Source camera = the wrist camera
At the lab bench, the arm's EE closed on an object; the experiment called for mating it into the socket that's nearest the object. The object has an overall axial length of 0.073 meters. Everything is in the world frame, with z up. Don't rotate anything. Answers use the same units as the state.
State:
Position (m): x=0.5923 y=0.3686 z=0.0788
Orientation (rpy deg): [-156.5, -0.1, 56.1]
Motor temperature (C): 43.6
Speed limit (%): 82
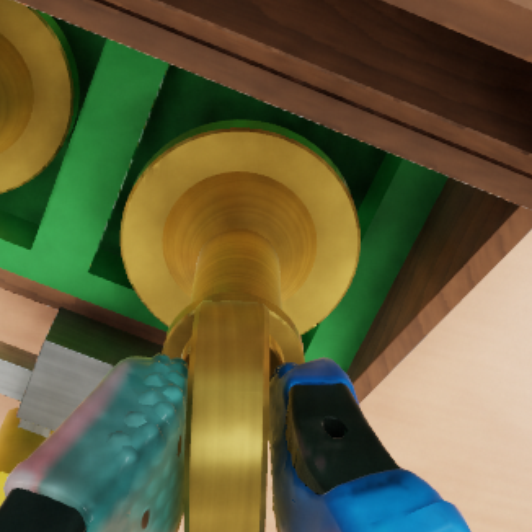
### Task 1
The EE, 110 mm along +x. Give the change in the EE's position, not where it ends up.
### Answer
x=0.1100 y=0.0000 z=0.0000
